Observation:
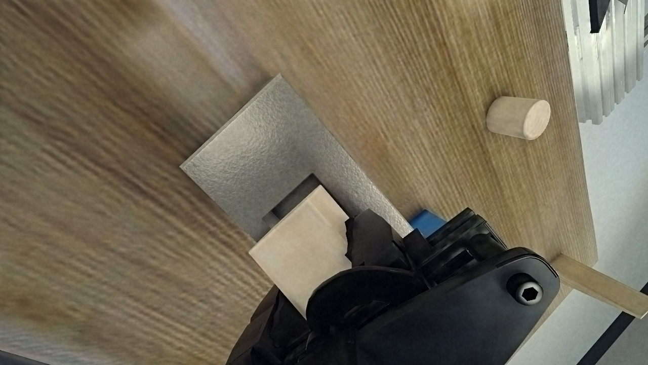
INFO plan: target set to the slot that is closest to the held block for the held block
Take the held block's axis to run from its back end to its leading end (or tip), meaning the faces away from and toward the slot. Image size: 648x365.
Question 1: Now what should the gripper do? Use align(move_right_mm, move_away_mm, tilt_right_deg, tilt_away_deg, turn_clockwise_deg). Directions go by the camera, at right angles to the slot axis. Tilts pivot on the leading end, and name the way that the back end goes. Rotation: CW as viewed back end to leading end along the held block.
align(-2.6, -4.1, 10, 7, 1)
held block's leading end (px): (341, 259)
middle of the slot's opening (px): (332, 244)
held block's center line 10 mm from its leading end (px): (339, 269)
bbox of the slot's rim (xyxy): [260, 172, 400, 309]
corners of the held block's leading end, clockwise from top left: (271, 226), (320, 184), (414, 293), (361, 331)
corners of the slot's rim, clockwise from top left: (260, 217), (312, 172), (400, 270), (351, 309)
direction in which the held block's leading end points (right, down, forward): [0.15, -0.13, 0.98]
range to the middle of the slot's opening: 13.9 cm
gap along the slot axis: 7.2 mm
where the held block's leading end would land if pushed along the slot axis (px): (339, 251)
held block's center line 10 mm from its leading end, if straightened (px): (344, 271)
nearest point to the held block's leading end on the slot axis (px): (334, 252)
